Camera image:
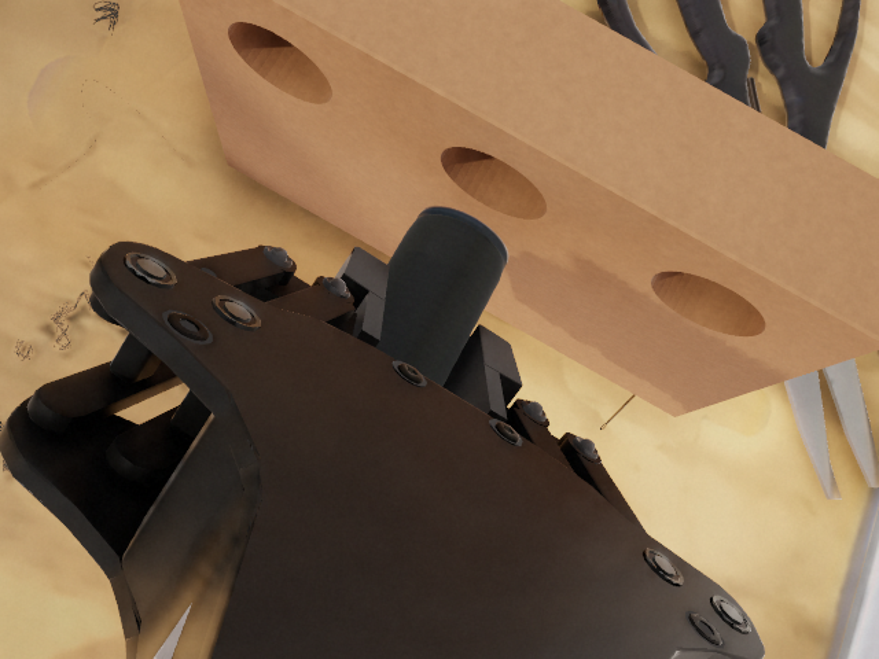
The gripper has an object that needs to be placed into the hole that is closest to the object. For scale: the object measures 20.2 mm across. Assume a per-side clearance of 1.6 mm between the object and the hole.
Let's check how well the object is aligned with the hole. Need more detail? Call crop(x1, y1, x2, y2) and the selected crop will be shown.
crop(360, 100, 650, 390)
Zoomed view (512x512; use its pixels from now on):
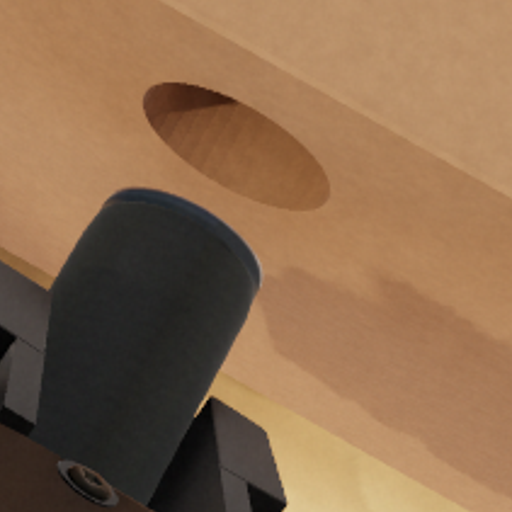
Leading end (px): (183, 243)
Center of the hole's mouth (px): (235, 148)
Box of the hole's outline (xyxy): [142, 82, 330, 210]
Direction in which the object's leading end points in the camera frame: [0.45, -0.82, 0.36]
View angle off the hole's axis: 68°
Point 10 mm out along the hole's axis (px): (192, 223)
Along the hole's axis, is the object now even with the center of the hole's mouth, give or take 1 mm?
No
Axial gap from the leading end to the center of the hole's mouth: 12 mm
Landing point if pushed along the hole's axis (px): (233, 156)
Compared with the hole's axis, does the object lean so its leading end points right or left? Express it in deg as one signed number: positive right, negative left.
0
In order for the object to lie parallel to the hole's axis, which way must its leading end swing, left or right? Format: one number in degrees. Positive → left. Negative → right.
0
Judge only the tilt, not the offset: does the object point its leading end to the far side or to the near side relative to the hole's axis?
Far side
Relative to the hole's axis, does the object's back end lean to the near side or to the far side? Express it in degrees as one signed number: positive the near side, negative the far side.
8
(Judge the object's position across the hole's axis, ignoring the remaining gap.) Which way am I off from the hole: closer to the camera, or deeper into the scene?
Deeper into the scene.
